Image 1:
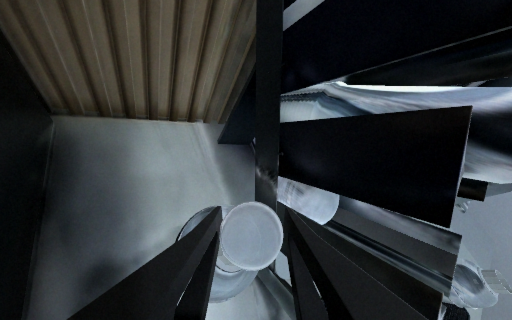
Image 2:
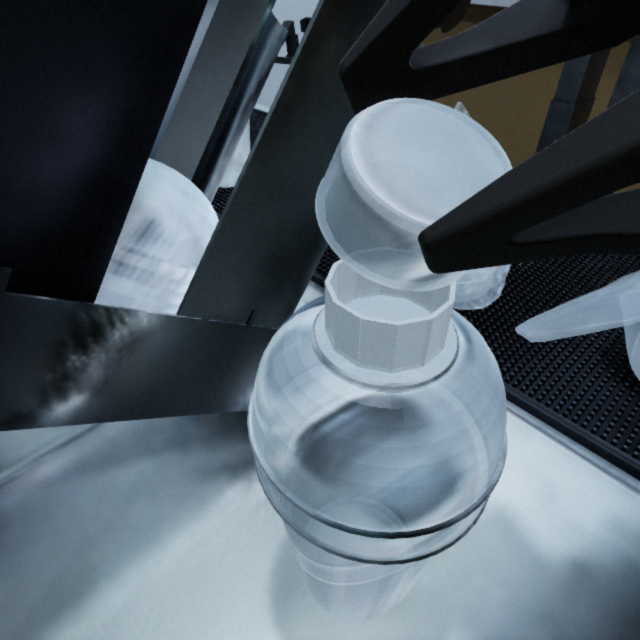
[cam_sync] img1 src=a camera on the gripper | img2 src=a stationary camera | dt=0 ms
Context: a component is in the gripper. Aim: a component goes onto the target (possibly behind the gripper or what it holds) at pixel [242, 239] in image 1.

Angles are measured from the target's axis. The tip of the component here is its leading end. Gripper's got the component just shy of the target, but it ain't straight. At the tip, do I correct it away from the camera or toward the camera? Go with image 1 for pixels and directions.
Toward
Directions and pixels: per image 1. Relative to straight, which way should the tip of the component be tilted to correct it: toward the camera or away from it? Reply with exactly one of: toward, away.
toward
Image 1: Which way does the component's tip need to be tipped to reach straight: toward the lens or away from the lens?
Toward the lens, by 24.5°.
